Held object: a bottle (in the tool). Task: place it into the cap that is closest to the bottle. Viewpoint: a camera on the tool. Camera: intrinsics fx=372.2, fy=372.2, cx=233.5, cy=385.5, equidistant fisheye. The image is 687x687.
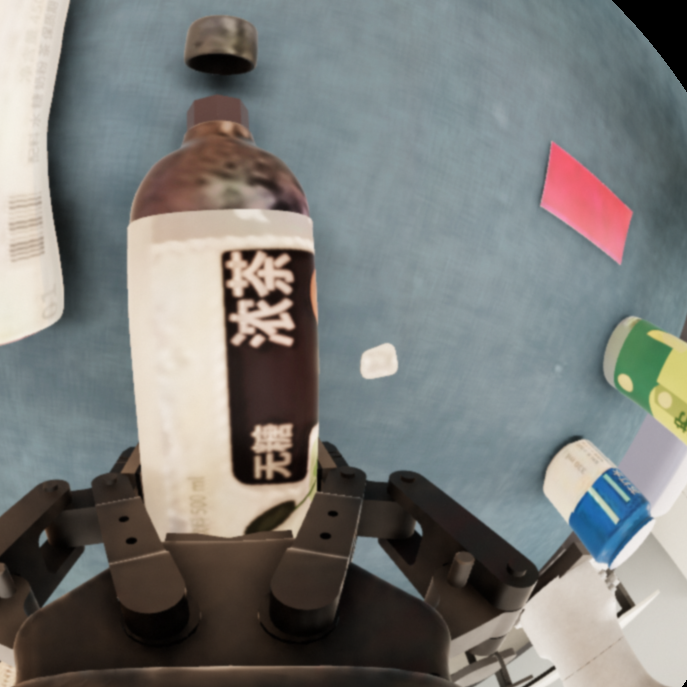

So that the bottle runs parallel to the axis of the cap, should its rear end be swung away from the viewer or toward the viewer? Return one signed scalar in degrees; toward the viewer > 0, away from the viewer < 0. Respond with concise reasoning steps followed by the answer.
If it were straight, the bottle would be seen about 75° from end-on
It's seen about 56° from end-on
Its rear end leans 75 - 56 = 19° toward the viewer, so its leading end points away from the viewer
Final answer: -19

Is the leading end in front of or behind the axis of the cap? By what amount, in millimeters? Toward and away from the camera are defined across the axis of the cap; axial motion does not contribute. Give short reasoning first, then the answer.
Leading end at (217, 110), cap at (220, 64)
Gap along the axis ≈ 20.8 mm
Pushed straight in, it lands at (221, 64)
Its miss has a component of 0.4 px toward the viewer
Scale that way ≈ 0.86 px/mm
Offset = 0.4 / 0.86 = 0.5 mm
Final answer: 0.5 mm in front

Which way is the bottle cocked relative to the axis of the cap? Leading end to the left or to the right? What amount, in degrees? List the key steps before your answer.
Leading end at (217, 110)
50 mm back along its center line: (220, 228)
If it were straight, that would be at (208, 233)
The difference has a component of 11.2 px to the right
At about 2.71 px/mm, that's 11.2 / 2.71 = 4.1 mm
Its rear end leans asin(4.1 / 50) = 5° that way, so its leading end points to the left
Final answer: 5° left
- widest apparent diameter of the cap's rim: 63 px
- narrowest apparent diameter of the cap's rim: 21 px
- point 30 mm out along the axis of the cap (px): (214, 132)
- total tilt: 20°
